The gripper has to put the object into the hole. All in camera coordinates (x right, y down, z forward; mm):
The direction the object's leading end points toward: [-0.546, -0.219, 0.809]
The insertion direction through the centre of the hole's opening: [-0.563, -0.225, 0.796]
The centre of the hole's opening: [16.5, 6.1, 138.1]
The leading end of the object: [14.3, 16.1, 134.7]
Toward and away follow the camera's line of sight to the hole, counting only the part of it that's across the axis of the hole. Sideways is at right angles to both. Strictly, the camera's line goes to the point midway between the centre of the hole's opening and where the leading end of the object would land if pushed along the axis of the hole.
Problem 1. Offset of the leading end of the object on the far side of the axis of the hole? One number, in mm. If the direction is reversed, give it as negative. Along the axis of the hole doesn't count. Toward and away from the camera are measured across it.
-0.3
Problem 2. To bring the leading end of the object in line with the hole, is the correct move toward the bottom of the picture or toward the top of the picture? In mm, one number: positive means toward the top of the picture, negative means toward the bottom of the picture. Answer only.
10.2
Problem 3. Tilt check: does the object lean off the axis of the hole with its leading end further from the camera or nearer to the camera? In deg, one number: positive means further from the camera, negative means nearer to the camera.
1
